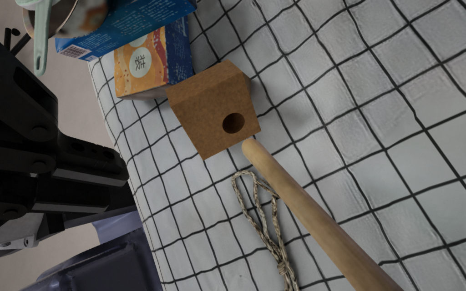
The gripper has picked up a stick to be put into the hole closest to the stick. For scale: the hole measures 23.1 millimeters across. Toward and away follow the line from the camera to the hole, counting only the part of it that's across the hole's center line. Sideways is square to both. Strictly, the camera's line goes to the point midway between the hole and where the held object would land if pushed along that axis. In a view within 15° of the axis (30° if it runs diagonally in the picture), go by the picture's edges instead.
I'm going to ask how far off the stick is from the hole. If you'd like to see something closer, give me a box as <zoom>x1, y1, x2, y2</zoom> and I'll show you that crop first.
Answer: <zoom>200, 110, 310, 220</zoom>
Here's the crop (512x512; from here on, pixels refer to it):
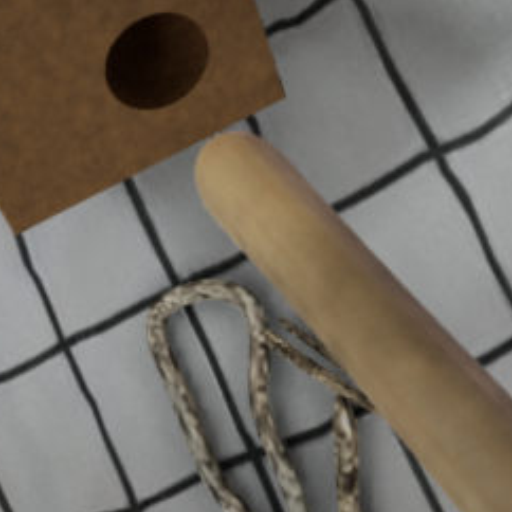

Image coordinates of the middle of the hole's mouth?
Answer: (157, 62)

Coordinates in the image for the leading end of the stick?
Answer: (224, 158)

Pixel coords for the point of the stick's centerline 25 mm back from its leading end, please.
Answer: (287, 230)

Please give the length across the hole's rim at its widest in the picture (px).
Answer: 110

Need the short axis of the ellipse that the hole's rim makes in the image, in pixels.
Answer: 89

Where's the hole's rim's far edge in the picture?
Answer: (182, 98)

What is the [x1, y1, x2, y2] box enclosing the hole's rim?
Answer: [104, 12, 208, 109]

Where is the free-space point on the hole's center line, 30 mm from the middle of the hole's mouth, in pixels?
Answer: (211, 139)

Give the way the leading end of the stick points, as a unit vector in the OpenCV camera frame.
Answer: [-0.39, -0.50, 0.77]

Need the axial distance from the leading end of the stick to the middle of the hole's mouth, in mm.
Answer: 30.1

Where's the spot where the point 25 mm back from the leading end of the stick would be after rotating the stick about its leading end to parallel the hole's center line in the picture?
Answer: (279, 238)

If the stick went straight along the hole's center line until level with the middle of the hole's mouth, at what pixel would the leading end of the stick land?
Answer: (170, 80)

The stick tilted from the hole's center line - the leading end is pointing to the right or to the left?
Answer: Left

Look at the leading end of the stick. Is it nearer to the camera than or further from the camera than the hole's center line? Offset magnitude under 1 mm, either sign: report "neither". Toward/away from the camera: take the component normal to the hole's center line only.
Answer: Further

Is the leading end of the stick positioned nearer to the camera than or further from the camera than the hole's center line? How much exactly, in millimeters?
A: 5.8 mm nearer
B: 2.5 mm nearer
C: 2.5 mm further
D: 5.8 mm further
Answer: D
